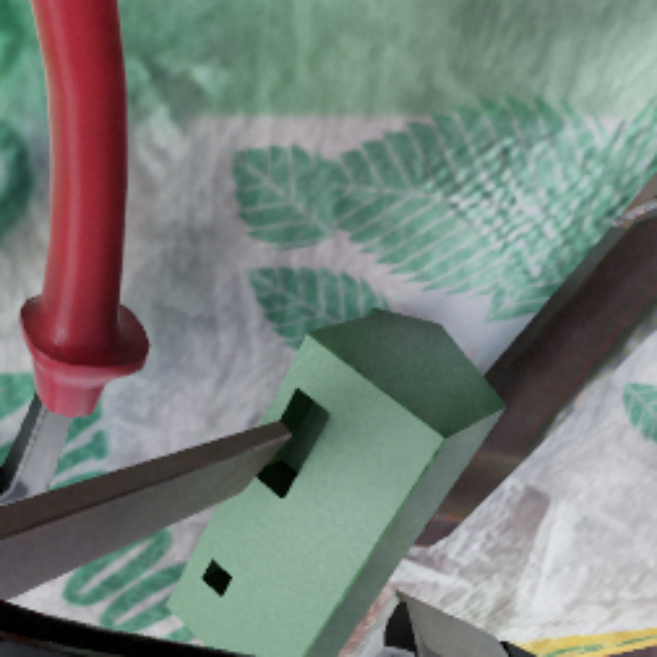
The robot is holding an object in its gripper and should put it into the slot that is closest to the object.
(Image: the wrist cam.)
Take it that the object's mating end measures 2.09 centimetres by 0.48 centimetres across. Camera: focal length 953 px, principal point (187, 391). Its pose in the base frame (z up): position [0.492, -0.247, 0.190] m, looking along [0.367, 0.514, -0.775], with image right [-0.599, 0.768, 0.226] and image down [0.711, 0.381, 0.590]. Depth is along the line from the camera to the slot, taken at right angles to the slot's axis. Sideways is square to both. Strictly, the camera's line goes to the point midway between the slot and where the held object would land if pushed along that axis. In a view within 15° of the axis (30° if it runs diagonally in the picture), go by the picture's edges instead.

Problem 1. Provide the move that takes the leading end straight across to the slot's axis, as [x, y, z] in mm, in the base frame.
[-5.1, 0.3, 2.6]
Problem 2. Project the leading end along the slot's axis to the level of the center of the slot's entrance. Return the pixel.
(272, 452)
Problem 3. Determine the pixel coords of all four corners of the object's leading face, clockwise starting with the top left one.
(279, 419), (294, 434), (240, 494), (227, 479)
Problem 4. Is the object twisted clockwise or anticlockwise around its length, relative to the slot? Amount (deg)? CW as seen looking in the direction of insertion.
9.0° clockwise
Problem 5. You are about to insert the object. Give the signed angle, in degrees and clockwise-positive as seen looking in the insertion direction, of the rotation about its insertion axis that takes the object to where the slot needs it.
-9.0°
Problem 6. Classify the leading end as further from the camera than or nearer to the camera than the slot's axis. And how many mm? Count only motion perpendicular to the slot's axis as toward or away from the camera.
5.7 mm further
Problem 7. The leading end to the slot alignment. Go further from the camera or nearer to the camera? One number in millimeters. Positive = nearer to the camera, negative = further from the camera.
5.7
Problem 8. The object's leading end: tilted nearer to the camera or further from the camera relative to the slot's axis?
further
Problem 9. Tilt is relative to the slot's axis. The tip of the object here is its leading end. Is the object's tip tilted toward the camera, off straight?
No.
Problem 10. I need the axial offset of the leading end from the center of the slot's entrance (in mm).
5.2
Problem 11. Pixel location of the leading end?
(260, 457)
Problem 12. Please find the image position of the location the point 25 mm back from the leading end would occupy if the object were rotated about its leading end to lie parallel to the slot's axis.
(194, 485)
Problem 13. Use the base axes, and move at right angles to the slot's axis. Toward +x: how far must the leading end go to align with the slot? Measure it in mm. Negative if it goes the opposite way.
-5.1
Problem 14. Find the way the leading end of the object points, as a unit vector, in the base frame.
[-0.05, 0.78, -0.62]
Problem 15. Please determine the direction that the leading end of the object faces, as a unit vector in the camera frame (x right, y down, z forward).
[0.49, -0.10, 0.87]
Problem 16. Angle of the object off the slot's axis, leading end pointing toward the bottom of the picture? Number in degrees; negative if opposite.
0.7
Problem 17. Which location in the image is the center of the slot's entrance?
(290, 444)
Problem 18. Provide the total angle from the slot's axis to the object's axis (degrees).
11.5
